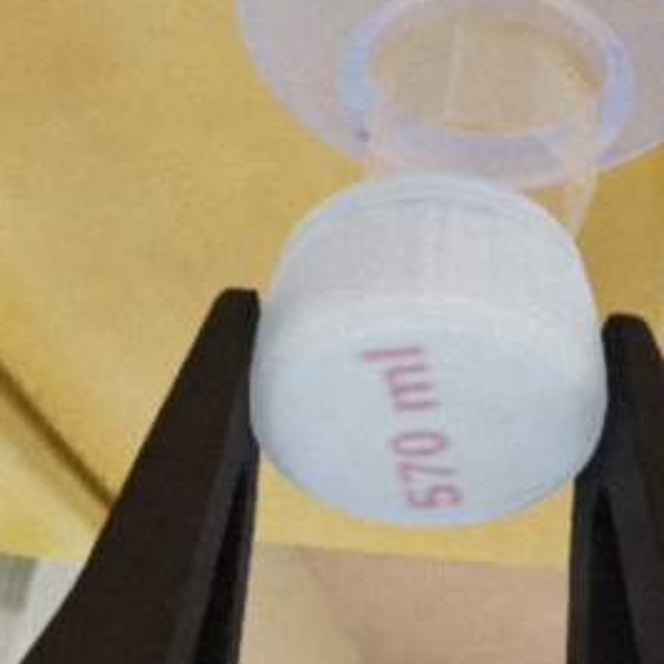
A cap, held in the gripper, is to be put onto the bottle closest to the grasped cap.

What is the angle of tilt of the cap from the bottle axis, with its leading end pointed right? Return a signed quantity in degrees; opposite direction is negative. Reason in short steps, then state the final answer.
Leading end at (430, 293)
10 mm back along its center line: (428, 365)
If it were straight, that would be at (418, 378)
The difference has a component of 8.3 px right
At about 10.38 px/mm, that's 8.3 / 10.38 = 0.8 mm
Its tail end leans asin(0.8 / 10) = 5° that way, so its leading end points left
Answer: -5
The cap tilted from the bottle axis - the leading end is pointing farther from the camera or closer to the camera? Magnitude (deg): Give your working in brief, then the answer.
If it were straight, the cap would be seen about 56° from end-on
It's seen about 43° from end-on
Its tail end leans 56 - 43 = 13° closer to the camera, so its leading end points farther from the camera
Answer: 13 deg farther
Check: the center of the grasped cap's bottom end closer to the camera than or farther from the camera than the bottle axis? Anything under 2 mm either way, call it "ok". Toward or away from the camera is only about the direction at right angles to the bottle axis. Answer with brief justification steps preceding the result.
Leading end at (430, 293), bottle at (474, 197)
Gap along the axis ≈ 16.2 mm
Pushed straight on, it lands at (446, 175)
Its miss has a component of 18.5 px closer to the camera
Scale that way ≈ 5.71 px/mm
Offset = 18.5 / 5.71 = 3.2 mm
Answer: Closer
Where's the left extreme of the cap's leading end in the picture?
(274, 282)
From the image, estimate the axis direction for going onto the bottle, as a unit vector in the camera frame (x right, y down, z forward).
[0.15, -0.83, 0.54]
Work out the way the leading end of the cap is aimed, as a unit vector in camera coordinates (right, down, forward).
[0.07, -0.69, 0.72]
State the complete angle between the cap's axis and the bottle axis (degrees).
14
